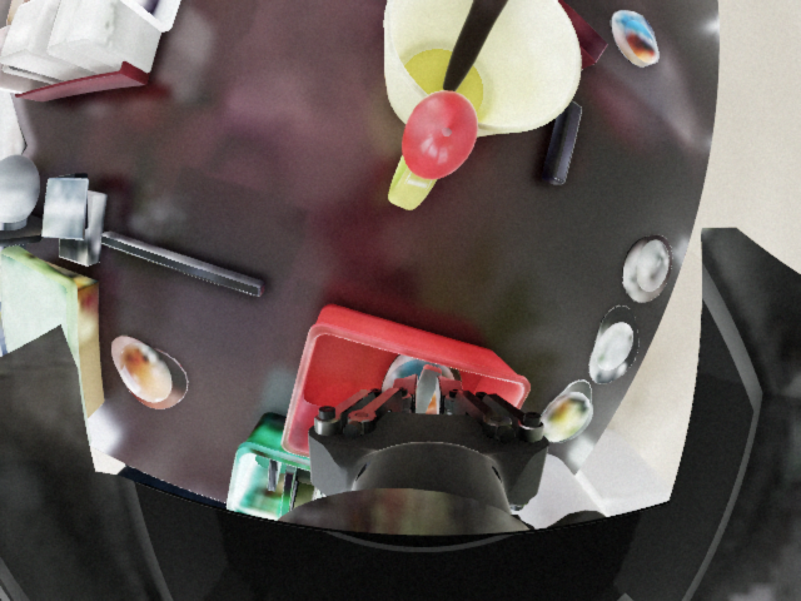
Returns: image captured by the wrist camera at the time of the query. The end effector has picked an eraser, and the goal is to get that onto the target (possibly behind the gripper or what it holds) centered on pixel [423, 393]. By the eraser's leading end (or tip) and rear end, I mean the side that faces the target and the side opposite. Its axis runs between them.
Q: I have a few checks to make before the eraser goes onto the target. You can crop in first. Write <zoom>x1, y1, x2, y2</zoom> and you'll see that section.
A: <zoom>310, 290, 460, 440</zoom>
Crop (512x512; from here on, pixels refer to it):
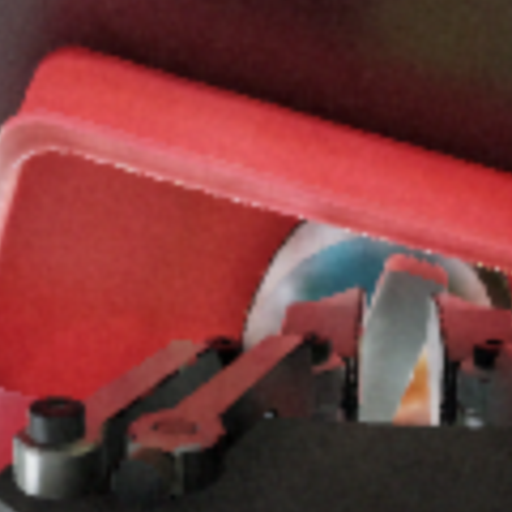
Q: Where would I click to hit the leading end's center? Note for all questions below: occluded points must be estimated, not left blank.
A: [390, 333]
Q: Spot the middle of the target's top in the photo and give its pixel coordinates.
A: [384, 352]
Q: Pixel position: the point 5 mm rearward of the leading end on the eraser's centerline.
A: [390, 344]
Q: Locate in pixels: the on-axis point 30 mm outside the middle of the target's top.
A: [412, 431]
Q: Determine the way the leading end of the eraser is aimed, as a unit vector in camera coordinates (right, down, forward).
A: [0.09, -0.20, 0.97]
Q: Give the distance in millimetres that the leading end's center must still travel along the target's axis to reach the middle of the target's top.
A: 14.9 mm
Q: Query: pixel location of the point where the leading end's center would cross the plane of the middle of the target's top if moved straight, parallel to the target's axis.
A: [377, 297]
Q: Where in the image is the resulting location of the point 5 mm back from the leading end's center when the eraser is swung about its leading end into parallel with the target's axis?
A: [395, 346]
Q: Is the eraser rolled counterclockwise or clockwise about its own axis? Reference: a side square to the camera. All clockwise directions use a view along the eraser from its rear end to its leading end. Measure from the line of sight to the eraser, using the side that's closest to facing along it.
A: Clockwise
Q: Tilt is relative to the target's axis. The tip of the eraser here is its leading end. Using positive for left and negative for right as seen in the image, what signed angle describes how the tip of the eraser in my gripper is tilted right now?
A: -10°
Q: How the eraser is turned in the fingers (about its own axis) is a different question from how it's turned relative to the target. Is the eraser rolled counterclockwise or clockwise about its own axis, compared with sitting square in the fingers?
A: Clockwise
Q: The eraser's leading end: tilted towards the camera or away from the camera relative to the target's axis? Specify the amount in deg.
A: Away, 9 degrees
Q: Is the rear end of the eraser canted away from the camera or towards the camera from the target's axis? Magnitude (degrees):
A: Towards, 9 degrees
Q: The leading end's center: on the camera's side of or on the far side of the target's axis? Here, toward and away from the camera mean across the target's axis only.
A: Camera's side
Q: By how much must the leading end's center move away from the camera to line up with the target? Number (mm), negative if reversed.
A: 14.0
